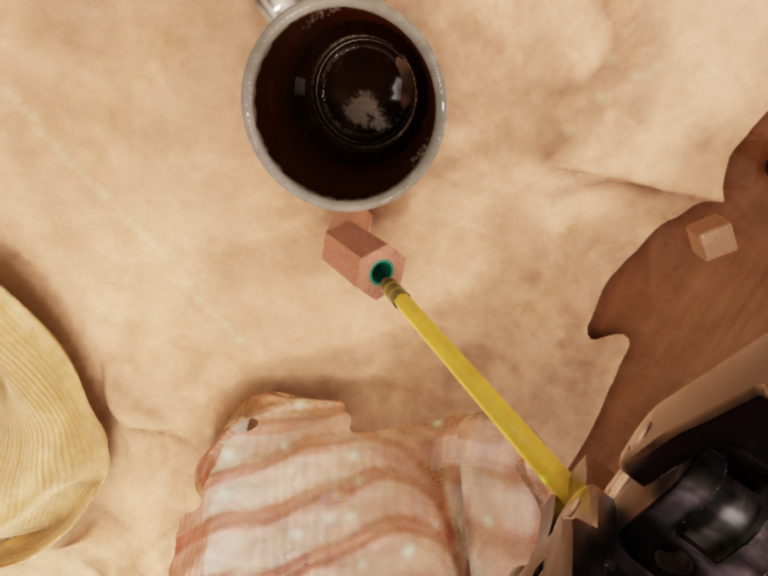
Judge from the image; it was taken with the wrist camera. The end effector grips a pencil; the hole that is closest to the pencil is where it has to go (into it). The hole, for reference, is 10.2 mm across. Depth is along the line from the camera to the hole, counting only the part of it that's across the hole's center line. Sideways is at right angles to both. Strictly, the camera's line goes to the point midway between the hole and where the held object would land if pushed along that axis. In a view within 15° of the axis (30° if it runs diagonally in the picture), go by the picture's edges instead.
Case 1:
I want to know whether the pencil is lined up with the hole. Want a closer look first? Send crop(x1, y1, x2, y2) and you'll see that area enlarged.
crop(320, 220, 430, 330)
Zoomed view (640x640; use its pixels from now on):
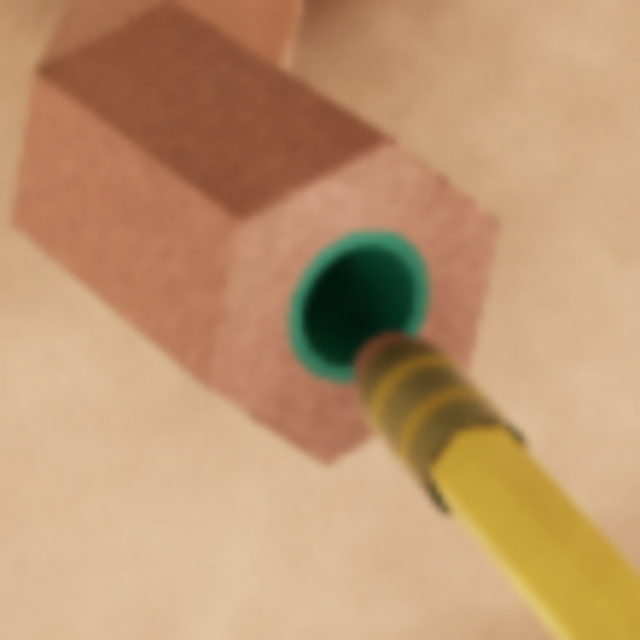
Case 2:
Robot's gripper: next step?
Swing the pencil's rear end 7 degrees toward the top of the picture and 6 degrees away from the viewer, pivoting on its leading end. Shift the pencil 2.3 mm toward the top of the picture and 2.3 mm away from the viewer. Then guide it straight in.
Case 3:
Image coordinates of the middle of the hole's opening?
x=359, y=306
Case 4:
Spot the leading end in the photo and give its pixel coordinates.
x=386, y=364
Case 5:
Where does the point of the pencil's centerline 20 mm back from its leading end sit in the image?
x=490, y=484
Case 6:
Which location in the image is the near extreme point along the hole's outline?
x=316, y=275
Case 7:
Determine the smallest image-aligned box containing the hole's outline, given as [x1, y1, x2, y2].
[301, 245, 415, 367]
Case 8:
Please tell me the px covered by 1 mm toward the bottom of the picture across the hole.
12.8
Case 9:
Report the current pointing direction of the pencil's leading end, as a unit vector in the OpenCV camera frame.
[-0.36, -0.43, 0.83]
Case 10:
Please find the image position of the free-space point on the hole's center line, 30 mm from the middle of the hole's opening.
x=569, y=460
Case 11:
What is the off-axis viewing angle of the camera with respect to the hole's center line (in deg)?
38
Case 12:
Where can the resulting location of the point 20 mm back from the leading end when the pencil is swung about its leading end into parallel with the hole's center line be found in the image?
x=529, y=471
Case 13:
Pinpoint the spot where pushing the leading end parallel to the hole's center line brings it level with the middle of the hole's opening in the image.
x=323, y=317
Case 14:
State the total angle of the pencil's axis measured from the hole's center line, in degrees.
9
